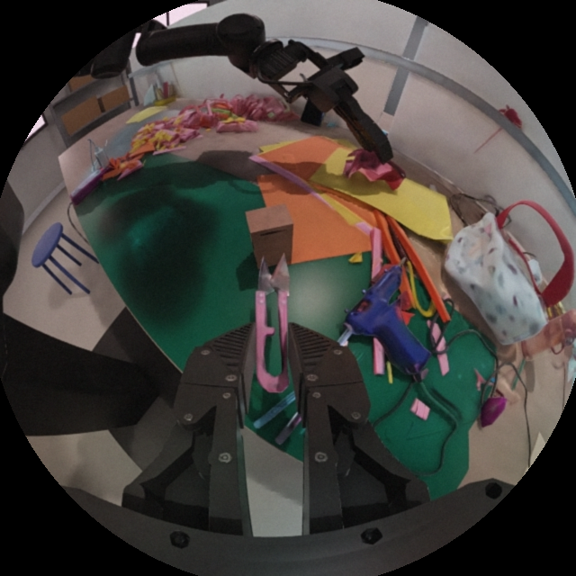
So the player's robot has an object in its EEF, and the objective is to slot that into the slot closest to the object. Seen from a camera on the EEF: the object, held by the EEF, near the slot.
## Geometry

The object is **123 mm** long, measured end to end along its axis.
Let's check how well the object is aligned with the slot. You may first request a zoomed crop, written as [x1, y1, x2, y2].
[220, 190, 380, 350]
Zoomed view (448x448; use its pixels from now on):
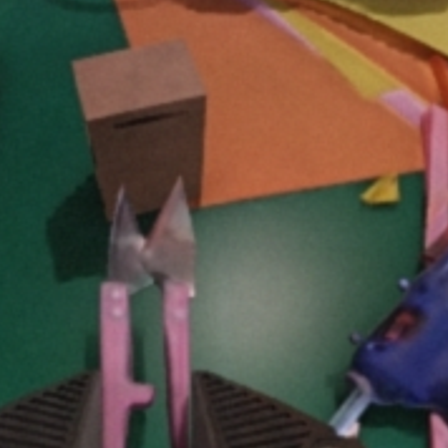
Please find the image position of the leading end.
[151, 178]
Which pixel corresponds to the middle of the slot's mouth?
[151, 118]
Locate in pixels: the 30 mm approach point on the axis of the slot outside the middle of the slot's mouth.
[172, 184]
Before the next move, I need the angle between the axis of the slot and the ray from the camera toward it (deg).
50.6°
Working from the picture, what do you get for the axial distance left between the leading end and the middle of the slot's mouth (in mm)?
24 mm
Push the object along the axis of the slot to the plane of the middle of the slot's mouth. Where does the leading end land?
[135, 125]
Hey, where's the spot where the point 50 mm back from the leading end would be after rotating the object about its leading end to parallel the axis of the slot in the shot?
[193, 311]
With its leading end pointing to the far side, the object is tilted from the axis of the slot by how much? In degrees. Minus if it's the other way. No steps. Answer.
8.7
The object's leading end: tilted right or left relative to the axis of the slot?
right
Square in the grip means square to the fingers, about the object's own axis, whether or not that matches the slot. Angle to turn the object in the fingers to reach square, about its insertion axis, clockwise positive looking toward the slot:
+5.8°
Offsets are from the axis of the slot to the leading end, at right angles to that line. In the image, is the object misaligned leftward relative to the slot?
Yes
